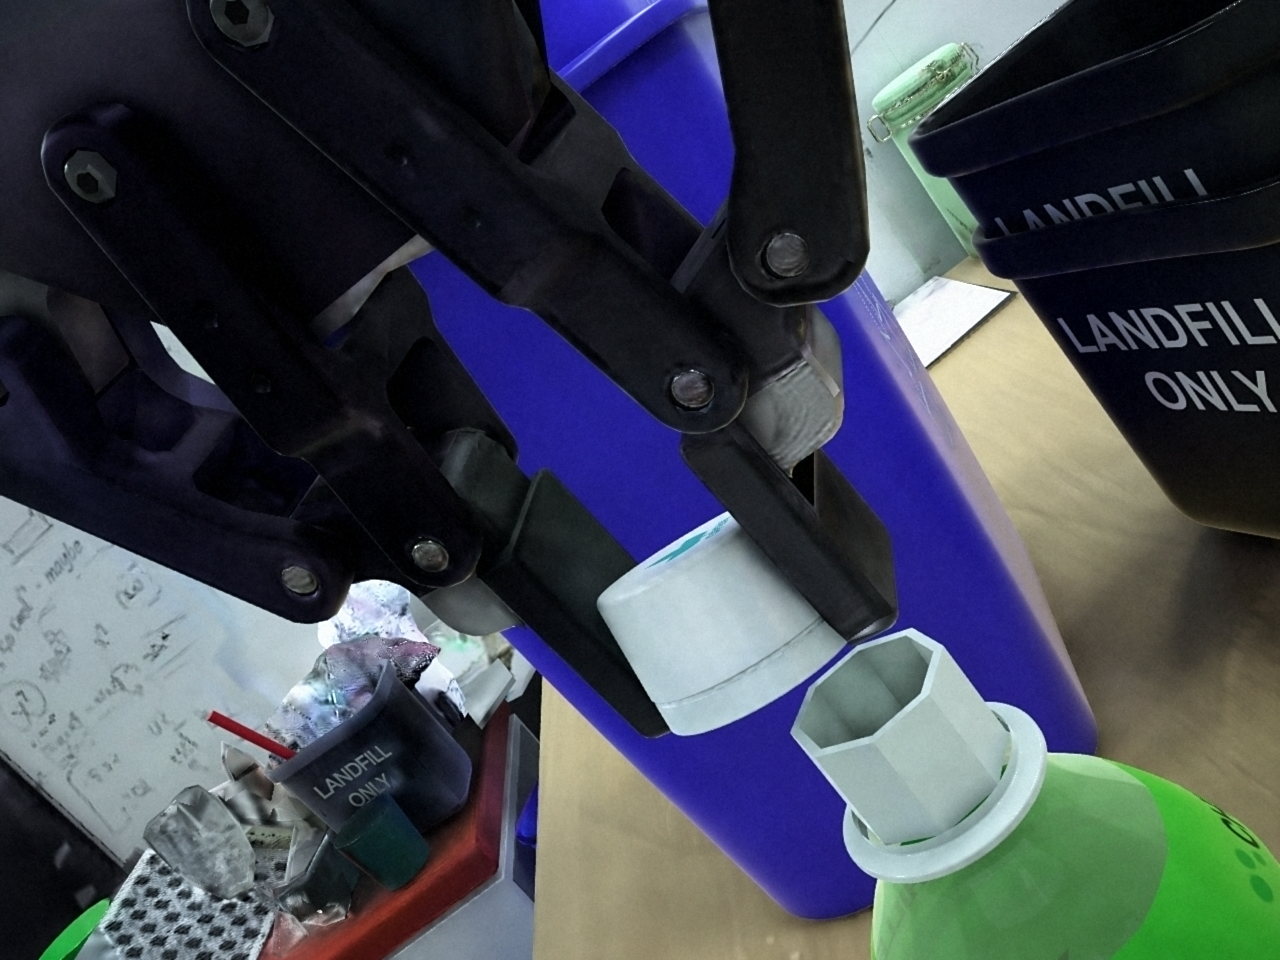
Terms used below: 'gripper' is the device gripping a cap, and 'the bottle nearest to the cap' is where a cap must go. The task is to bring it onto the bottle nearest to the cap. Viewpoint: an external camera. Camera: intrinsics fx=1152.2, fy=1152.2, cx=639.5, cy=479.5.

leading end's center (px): (764, 674)
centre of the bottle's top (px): (865, 690)
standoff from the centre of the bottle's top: 10.5 mm
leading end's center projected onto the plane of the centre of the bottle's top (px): (808, 729)

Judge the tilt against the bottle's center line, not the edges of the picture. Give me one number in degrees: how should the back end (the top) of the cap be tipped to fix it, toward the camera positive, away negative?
+12°

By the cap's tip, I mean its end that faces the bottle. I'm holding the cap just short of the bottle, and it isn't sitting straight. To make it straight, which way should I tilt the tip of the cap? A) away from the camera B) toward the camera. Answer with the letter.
A

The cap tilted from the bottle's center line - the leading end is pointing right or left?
left
